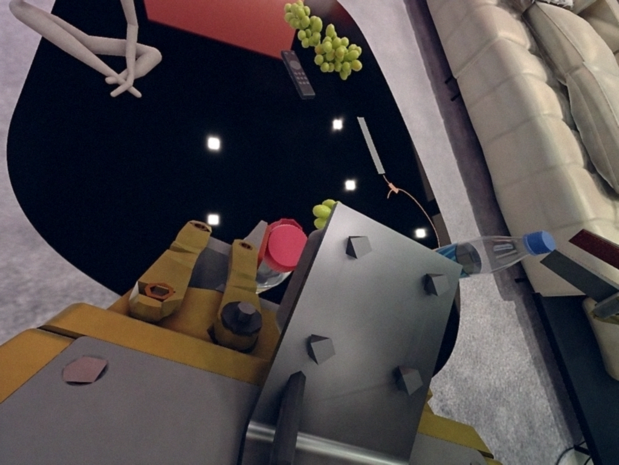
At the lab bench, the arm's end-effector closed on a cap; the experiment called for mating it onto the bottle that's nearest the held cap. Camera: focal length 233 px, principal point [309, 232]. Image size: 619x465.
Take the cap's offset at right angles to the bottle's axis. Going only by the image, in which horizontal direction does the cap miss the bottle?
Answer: Leftward

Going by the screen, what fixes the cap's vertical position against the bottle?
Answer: Bring it higher

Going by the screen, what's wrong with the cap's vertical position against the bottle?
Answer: It's low

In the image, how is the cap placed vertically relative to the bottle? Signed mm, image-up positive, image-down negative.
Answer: -17 mm
